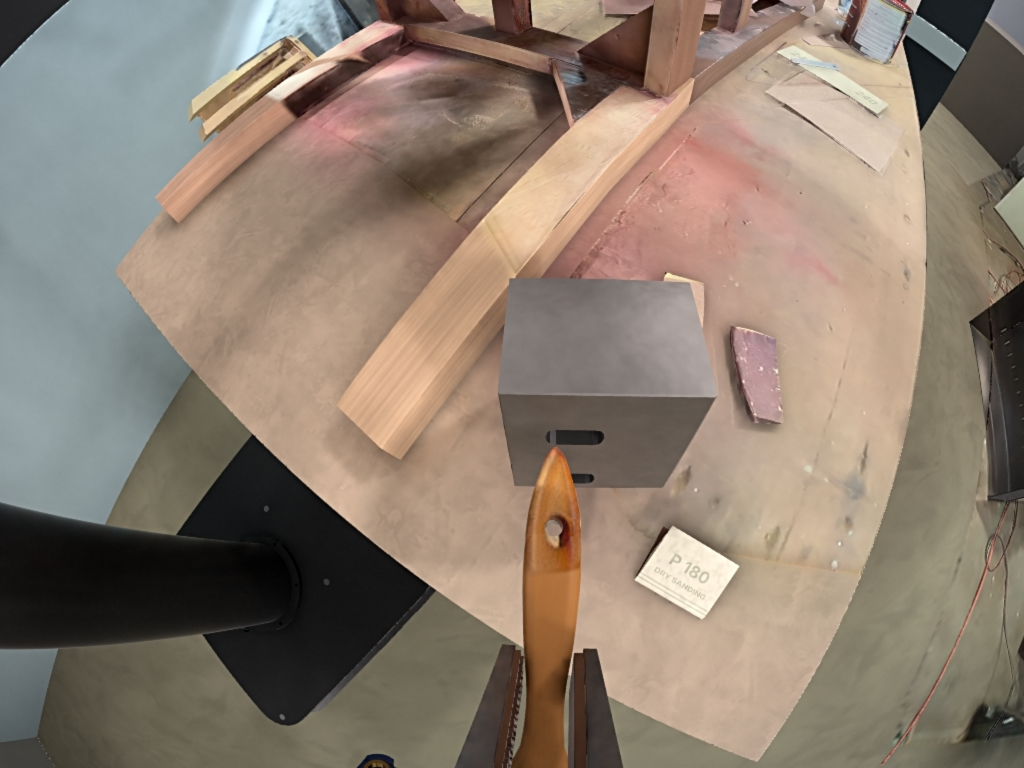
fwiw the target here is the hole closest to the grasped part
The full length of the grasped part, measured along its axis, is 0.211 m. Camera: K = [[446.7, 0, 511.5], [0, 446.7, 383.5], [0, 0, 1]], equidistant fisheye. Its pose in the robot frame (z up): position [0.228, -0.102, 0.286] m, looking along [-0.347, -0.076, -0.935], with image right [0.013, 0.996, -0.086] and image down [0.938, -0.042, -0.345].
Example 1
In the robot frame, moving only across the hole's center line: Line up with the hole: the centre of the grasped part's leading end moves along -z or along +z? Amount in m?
-z, 0.0062 m

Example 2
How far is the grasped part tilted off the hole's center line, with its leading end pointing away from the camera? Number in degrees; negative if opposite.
-5.0

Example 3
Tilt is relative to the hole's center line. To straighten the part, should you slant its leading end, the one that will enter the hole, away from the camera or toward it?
away

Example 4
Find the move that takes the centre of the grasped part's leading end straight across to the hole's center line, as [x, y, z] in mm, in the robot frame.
[2.0, 7.6, -6.2]

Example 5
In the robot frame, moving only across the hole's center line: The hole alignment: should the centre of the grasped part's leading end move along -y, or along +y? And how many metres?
+y, 0.0076 m

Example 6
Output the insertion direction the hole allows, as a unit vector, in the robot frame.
[-0.97, 0.06, -0.24]

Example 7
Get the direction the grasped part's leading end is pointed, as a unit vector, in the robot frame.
[-0.99, 0.06, -0.16]

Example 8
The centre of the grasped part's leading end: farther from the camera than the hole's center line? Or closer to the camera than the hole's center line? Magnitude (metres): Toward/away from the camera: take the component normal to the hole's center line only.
closer, 0.0066 m

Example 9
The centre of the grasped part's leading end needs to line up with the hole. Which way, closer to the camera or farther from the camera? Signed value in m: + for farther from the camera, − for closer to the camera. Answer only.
+0.0066

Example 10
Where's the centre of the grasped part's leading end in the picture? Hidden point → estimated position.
(555, 448)

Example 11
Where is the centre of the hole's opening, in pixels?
(574, 437)

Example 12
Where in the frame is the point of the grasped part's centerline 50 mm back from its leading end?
(551, 578)

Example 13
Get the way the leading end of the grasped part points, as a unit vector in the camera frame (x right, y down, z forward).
[0.06, -0.87, 0.49]

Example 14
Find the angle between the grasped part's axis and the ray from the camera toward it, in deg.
68.9 degrees

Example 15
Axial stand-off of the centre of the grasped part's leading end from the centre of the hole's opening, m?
0.0079 m

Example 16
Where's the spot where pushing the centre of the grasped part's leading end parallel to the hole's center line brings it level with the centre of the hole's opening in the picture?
(556, 430)
